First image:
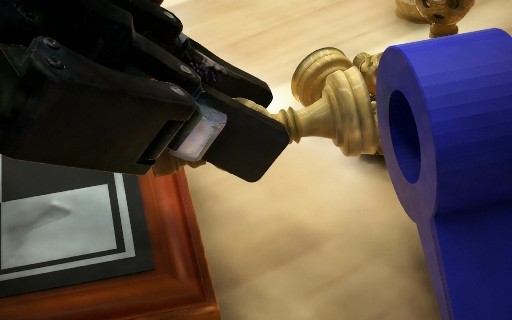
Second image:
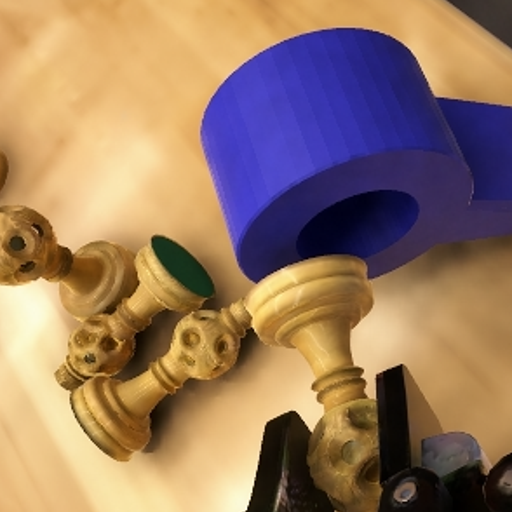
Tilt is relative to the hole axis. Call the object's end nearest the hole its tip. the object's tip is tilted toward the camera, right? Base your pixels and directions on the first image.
yes
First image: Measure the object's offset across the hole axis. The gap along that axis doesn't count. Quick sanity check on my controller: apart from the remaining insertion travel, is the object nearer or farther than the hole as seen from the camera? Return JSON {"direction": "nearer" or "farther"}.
{"direction": "farther"}
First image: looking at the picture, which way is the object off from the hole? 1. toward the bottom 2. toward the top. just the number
2
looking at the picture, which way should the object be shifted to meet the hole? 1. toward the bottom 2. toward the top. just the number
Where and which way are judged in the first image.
1
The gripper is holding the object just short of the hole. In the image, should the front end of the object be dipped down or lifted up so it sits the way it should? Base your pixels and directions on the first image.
down
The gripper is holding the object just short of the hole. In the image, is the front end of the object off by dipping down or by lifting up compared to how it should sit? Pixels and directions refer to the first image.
up
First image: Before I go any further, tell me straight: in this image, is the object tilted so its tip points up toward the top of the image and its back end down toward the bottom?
Yes
